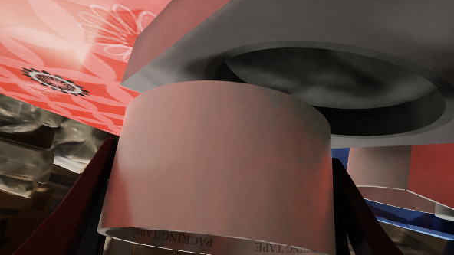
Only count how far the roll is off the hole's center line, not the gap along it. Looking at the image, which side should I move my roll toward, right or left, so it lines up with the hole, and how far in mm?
Right, 33.5 mm
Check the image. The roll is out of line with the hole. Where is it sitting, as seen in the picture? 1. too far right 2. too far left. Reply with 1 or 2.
2
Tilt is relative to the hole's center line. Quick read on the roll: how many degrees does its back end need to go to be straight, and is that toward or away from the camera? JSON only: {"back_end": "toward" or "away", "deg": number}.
{"back_end": "away", "deg": 9}
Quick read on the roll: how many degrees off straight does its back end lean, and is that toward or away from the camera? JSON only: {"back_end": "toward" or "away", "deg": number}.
{"back_end": "toward", "deg": 9}
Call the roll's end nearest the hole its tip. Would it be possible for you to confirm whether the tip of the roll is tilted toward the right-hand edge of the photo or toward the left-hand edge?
It is tilted toward the left-hand edge.
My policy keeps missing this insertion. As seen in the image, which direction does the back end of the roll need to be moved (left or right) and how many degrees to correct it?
Left, 9 degrees
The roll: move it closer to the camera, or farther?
Closer
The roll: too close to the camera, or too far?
Too far
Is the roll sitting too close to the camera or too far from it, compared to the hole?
Too far
